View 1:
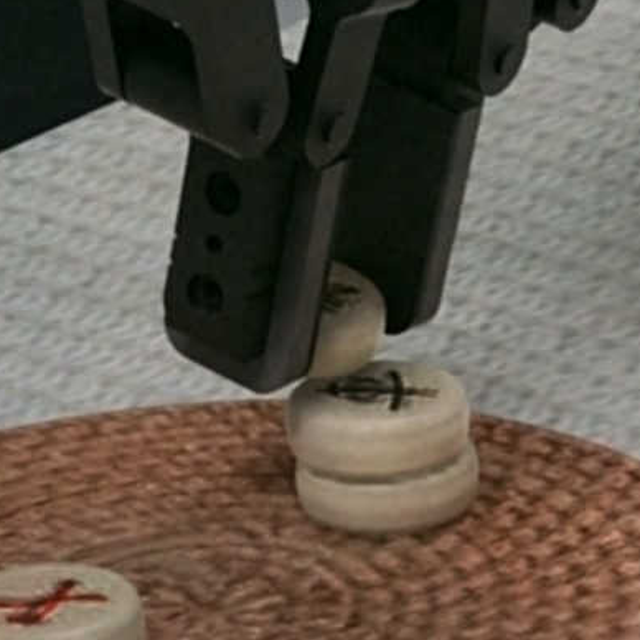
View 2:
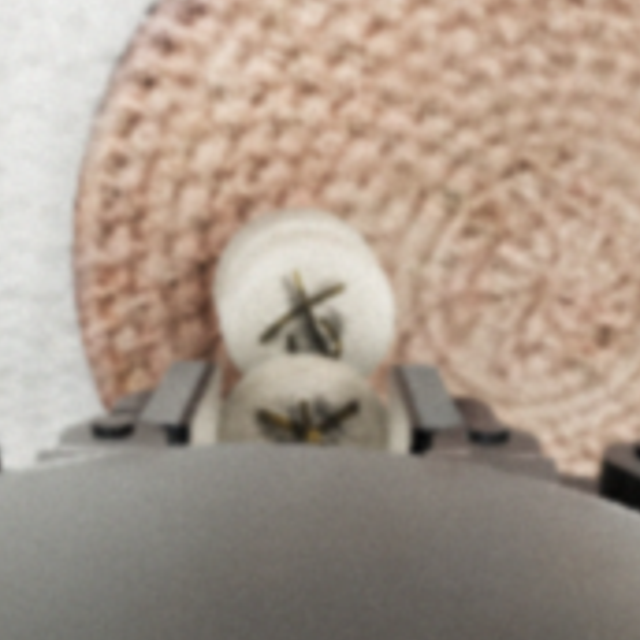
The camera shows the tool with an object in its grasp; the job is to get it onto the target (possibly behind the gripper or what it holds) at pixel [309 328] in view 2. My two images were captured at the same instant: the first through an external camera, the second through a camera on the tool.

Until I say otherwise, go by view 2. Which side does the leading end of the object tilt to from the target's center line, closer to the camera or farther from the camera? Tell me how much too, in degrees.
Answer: 14° farther

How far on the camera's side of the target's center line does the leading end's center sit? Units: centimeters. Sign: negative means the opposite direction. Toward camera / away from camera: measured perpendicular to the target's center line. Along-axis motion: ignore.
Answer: -1.6

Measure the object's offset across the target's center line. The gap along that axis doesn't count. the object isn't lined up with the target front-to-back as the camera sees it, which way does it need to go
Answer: forward, toward the camera

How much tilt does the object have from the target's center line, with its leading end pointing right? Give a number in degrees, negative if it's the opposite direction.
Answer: +2
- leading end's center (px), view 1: (289, 340)
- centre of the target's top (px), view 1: (375, 390)
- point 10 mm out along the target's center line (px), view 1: (371, 325)
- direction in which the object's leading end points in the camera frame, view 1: [-0.19, 0.89, 0.42]
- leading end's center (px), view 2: (303, 436)
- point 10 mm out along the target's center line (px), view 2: (313, 357)
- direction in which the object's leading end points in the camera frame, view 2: [-0.04, -0.29, 0.96]
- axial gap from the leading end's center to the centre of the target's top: 0.4 cm
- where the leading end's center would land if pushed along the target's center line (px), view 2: (301, 421)
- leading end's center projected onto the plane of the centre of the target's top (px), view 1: (290, 368)

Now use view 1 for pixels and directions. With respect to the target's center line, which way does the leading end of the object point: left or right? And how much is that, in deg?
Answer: 13° left

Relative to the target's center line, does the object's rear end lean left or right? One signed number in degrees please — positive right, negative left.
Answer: +13
